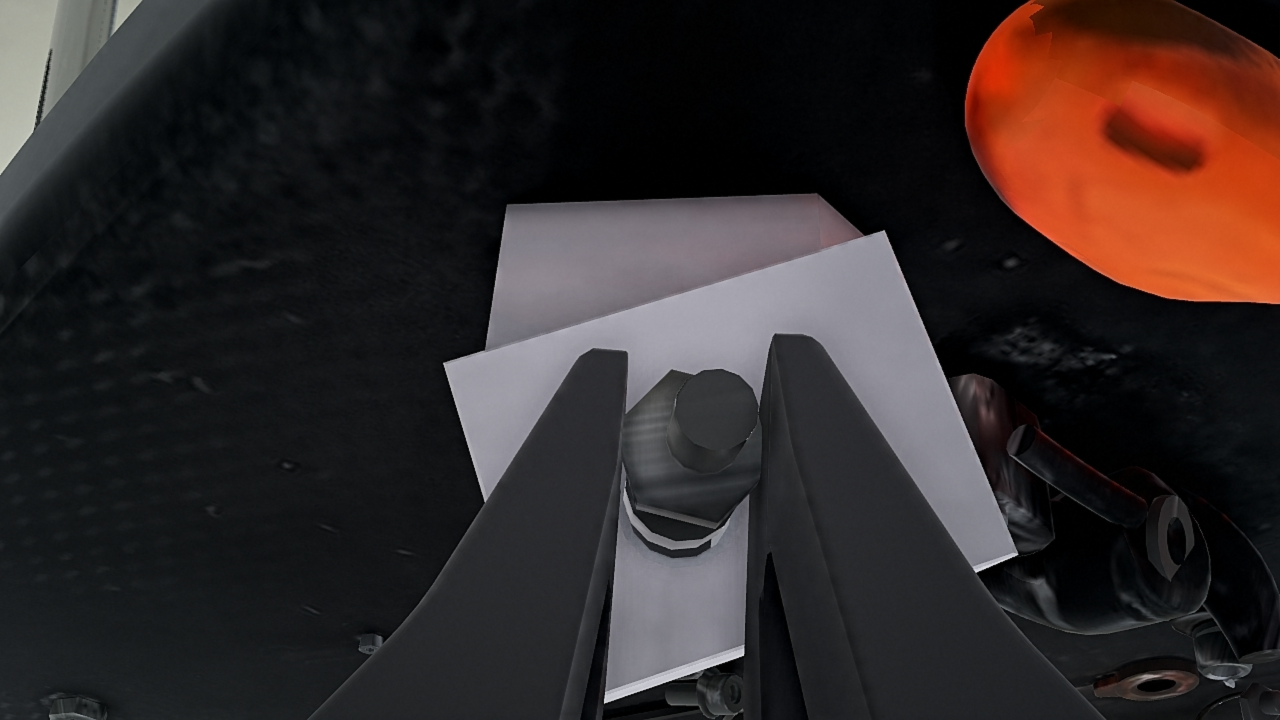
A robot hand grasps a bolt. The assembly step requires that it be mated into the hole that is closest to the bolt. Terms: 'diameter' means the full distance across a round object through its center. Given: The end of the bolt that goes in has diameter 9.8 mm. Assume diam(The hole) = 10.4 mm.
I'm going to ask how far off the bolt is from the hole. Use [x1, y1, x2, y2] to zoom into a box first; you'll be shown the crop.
[530, 320, 820, 610]
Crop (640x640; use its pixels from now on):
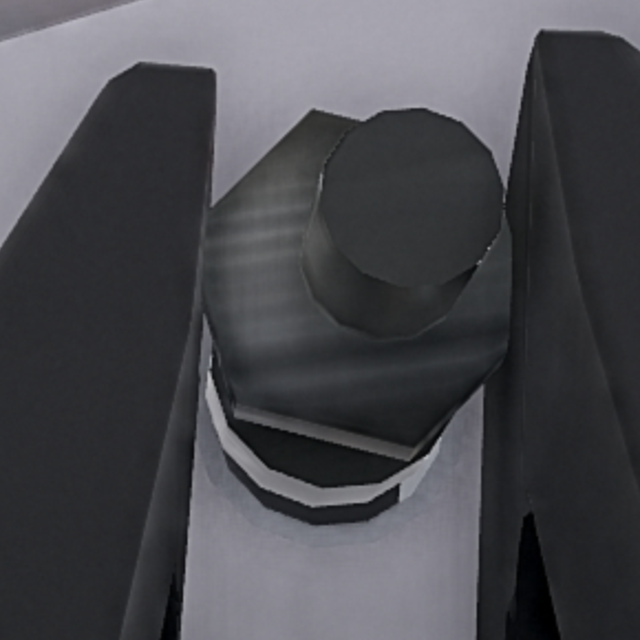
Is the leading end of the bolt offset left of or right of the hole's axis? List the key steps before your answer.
Leading end at (326,388), hole at (328,410)
Gap along the axis ≈ 12.3 mm
Pushed straight in, it lands at (306,440)
Its miss has a component of 22.5 px left
Scale that way ≈ 22.45 px/mm
Offset = 22.5 / 22.45 = 1.0 mm
Answer: left
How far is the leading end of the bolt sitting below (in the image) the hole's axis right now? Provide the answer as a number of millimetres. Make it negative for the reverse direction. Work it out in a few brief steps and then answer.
Leading end at (326,388), hole at (328,410)
Gap along the axis ≈ 12.3 mm
Pushed straight in, it lands at (306,440)
Its miss has a component of 29.5 px down in the image
Scale that way ≈ 22.33 px/mm
Offset = 29.5 / 22.33 = 1.3 mm
Answer: 1.3
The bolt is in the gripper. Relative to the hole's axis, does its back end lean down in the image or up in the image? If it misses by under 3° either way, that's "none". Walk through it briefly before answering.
Leading end at (326,388)
30 mm back along its center line: (400,215)
If it were straight, that would be at (396,203)
The difference has a component of 12.7 px down in the image
At about 32.64 px/mm, that's 12.7 / 32.64 = 0.4 mm
Its back end leans asin(0.4 / 30) = 1° that way, so its leading end points up in the image
Answer: none
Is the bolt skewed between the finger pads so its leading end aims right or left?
left
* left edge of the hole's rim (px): (212,409)
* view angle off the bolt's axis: 11°
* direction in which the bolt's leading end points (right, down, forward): [-0.04, 0.28, 0.96]
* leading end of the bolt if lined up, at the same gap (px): (350,356)
